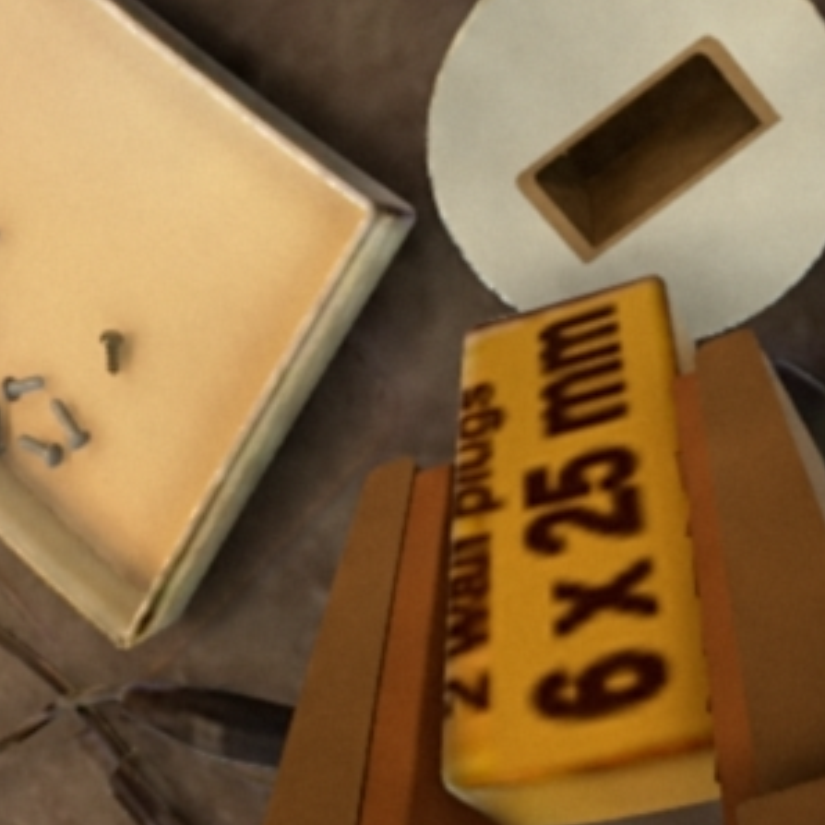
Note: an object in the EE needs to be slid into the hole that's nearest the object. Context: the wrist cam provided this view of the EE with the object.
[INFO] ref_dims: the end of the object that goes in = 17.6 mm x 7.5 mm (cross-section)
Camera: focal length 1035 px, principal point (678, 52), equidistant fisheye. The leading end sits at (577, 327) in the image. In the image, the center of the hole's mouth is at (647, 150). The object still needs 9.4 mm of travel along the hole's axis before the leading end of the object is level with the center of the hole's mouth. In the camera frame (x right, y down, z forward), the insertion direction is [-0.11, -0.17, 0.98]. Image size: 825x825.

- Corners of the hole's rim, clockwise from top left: (529, 175), (703, 44), (763, 123), (592, 251)
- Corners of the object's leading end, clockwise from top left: (463, 323), (664, 263), (691, 328), (497, 383)
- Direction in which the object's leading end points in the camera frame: [-0.10, -0.42, 0.90]
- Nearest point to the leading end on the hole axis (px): (656, 180)
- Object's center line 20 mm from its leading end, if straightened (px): (584, 453)
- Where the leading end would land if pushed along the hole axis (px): (575, 284)
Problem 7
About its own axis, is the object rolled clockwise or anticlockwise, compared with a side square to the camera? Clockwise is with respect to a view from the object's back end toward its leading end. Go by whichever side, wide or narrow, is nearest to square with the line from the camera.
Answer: Anticlockwise
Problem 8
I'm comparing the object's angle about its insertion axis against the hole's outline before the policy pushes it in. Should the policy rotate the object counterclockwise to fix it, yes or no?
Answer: Yes.
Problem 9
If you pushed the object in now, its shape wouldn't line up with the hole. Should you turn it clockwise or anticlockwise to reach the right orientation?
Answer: Turn it anticlockwise.
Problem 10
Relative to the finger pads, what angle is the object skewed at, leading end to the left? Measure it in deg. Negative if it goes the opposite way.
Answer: -0.5
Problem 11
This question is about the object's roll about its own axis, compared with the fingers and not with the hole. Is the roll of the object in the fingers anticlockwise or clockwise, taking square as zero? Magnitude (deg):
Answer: 6.8° clockwise
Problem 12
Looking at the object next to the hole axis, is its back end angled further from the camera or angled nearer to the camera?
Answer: Further
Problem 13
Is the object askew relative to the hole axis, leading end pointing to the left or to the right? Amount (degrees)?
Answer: 2.4° right
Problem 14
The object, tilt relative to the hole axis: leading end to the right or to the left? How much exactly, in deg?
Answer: 2.4° right
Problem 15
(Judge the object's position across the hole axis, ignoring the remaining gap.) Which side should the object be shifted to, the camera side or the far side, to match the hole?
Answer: The camera side, 11.6 mm.
